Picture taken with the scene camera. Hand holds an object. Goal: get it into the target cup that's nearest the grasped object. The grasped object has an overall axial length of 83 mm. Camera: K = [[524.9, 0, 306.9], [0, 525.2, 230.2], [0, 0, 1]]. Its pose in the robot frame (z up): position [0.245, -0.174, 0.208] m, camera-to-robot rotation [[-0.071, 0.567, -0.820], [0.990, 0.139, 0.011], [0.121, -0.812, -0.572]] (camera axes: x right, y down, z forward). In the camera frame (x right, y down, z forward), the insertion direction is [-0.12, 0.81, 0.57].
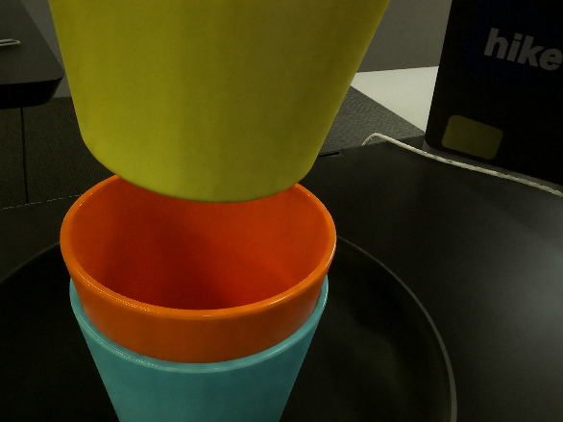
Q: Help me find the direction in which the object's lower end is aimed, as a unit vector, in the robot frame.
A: [-0.09, -0.11, -0.99]
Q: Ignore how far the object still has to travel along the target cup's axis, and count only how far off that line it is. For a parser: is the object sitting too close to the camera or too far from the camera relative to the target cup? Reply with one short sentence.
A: It is too close to the camera.
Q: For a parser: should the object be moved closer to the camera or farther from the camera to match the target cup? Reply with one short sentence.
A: It should be moved farther from the camera.
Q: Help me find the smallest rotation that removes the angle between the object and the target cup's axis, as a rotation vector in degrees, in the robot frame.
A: [6, -5, 0]
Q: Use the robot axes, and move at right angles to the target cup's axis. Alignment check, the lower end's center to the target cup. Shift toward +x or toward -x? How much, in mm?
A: -x, 9.9 mm
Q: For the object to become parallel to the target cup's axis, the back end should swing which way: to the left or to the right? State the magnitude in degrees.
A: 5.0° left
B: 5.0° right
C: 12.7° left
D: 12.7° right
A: A
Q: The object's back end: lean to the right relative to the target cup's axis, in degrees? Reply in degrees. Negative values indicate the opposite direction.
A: 5.0
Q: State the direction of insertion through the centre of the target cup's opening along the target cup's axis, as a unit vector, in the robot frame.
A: [0.00, 0.00, -1.00]
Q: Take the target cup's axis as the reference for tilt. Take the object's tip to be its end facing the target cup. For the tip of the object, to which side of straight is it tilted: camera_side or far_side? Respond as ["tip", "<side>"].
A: ["tip", "far_side"]
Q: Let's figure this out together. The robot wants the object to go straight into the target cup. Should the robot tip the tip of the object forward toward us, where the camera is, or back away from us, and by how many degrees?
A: Forward toward us, 6.2 degrees.
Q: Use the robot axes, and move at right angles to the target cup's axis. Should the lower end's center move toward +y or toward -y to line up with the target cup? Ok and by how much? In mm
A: -y, 1.5 mm
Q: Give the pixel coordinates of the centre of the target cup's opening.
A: (205, 221)
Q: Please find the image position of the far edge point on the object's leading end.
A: (205, 82)
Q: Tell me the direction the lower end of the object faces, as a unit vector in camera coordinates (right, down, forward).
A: [-0.22, 0.74, 0.64]
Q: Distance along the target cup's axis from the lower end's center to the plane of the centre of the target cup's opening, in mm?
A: 32.4 mm
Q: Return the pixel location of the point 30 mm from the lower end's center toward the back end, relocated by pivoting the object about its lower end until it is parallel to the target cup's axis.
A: (204, 3)
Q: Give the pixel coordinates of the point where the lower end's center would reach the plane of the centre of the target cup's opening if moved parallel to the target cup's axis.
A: (202, 242)
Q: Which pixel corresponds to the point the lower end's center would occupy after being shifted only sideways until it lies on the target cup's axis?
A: (206, 117)
